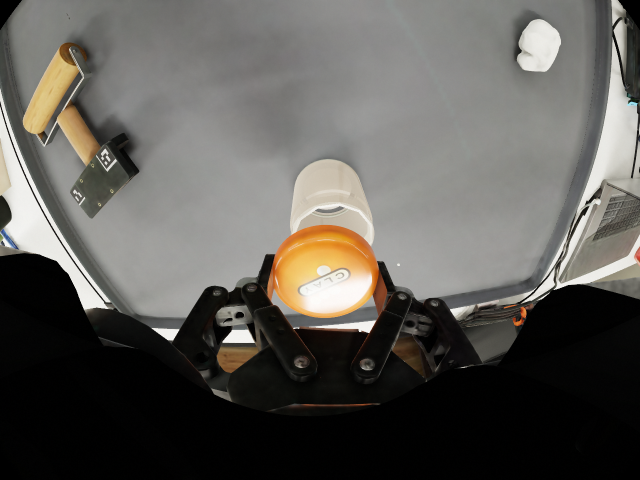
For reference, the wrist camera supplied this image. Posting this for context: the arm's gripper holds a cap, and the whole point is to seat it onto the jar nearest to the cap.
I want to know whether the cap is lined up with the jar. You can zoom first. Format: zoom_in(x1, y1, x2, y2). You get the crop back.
zoom_in(230, 160, 410, 340)
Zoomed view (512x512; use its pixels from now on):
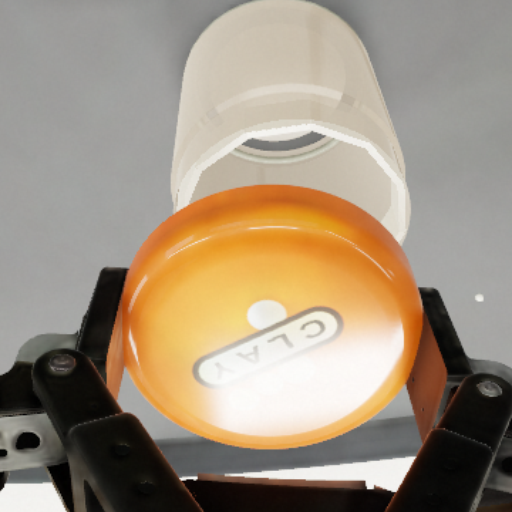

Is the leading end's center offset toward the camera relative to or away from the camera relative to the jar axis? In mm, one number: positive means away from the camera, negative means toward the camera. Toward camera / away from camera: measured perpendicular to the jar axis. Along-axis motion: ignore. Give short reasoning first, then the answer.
Leading end at (270, 313), jar at (293, 223)
Gap along the axis ≈ 34.4 mm
Pushed straight on, it lands at (265, 226)
Its miss has a component of 0.3 px away from the camera
Scale that way ≈ 2.79 px/mm
Offset = 0.3 / 2.79 = 0.1 mm
So: 0.1

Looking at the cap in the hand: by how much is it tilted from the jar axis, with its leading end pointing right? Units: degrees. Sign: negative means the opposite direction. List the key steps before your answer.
Leading end at (270, 313)
10 mm back along its center line: (271, 339)
If it were straight, that would be at (271, 343)
The difference has a component of 0.3 px left
At about 4.25 px/mm, that's 0.3 / 4.25 = 0.1 mm
Its back end leans asin(0.1 / 10) = 1° that way, so its leading end points right
So: 1

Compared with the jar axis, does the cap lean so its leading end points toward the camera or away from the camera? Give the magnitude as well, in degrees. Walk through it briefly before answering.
Leading end at (270, 313)
10 mm back along its center line: (271, 339)
If it were straight, that would be at (271, 343)
The difference has a component of 3.9 px toward the camera
At about 2.87 px/mm, that's 3.9 / 2.87 = 1.4 mm
Its back end leans asin(1.4 / 10) = 8° that way, so its leading end points away from the camera
So: 8° away

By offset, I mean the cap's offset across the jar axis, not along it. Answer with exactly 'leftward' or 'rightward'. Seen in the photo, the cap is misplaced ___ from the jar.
leftward

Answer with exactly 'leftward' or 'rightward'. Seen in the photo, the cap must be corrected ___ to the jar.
rightward

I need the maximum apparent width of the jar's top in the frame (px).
230

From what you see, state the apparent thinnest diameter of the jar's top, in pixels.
180

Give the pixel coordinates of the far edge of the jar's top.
(298, 306)

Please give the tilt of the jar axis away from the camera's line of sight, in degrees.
39

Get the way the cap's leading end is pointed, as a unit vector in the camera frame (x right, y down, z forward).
[-0.01, -0.51, 0.86]

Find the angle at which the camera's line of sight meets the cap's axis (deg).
37

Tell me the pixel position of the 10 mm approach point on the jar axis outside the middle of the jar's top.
(295, 246)

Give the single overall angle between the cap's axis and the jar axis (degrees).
8
